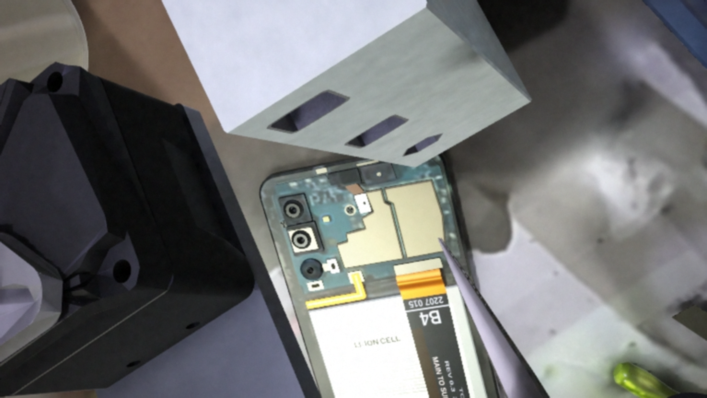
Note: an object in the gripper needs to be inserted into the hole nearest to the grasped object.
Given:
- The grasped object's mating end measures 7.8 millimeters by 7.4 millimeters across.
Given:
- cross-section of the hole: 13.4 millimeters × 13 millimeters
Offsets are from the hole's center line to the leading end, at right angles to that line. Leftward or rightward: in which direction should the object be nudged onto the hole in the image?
Leftward

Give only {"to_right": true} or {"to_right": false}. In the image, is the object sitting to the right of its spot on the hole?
{"to_right": true}

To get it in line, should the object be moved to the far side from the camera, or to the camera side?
To the far side from the camera, 2 mm.

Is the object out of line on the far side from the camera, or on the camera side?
On the camera side, 2 mm.
